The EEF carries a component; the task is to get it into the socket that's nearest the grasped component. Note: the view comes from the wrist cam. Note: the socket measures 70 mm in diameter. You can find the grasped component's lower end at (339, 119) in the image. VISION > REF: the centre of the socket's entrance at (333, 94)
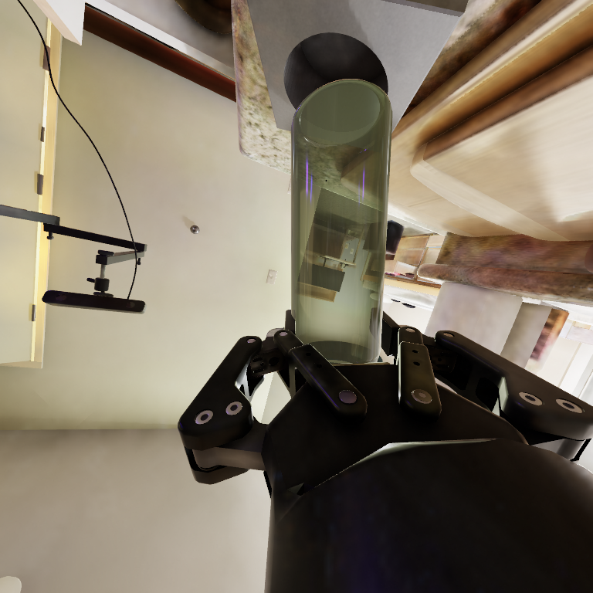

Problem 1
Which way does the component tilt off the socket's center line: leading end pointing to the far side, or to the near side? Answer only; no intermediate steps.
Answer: far side
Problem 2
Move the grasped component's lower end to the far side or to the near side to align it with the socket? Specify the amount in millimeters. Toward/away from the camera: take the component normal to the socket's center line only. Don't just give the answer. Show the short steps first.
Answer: Leading end at (339, 119), socket at (333, 94)
Gap along the axis ≈ 10.7 mm
Pushed straight in, it lands at (343, 102)
Its miss has a component of 4.9 px to the far side
Scale that way ≈ 1.25 px/mm
Offset = 4.9 / 1.25 = 3.9 mm
So: near side, 3.9 mm
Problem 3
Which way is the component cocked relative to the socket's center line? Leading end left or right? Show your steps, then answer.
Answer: Leading end at (339, 119)
50 mm back along its center line: (337, 193)
If it were straight, that would be at (320, 192)
The difference has a component of 16.5 px right
At about 1.34 px/mm, that's 16.5 / 1.34 = 12.3 mm
Its rear end leans asin(12.3 / 50) = 14° that way, so its leading end points left
So: left
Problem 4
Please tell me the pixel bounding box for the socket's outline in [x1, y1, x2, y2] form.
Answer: [283, 32, 388, 131]
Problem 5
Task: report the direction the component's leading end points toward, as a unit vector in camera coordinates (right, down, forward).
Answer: [0.00, -0.99, -0.11]
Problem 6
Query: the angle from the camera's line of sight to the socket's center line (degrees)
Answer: 53 degrees
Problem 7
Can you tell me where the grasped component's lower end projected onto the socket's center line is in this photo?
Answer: (329, 112)
